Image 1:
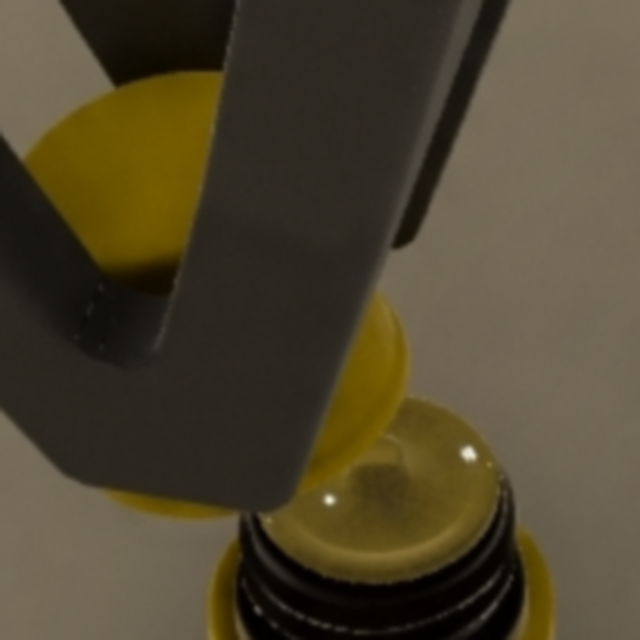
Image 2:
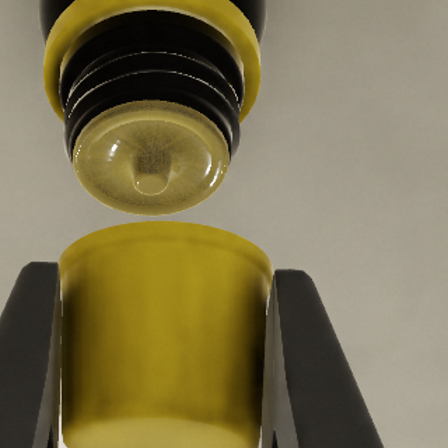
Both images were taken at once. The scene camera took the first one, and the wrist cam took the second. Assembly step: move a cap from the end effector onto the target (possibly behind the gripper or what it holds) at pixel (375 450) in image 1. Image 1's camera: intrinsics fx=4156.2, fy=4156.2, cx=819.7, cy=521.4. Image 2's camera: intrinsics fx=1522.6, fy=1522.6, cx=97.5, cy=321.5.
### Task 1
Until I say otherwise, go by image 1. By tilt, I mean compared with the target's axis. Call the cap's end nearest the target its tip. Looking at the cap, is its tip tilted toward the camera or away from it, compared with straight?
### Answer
toward
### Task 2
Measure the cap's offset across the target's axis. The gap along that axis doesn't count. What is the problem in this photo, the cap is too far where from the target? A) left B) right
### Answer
A
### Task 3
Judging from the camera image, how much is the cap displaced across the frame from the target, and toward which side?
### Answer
8.2 mm toward the left
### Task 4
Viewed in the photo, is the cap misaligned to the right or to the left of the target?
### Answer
Left
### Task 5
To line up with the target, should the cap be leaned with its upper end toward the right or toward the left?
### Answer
Its upper end should be leaned toward the right.
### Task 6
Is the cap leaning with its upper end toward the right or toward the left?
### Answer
Its upper end is leaning toward the left.
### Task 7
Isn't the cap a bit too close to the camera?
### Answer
No
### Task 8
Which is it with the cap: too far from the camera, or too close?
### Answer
Too far from the camera, 1.4 mm.
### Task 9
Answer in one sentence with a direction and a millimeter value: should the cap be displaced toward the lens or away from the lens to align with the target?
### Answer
It should be displaced 1.4 mm toward the lens.
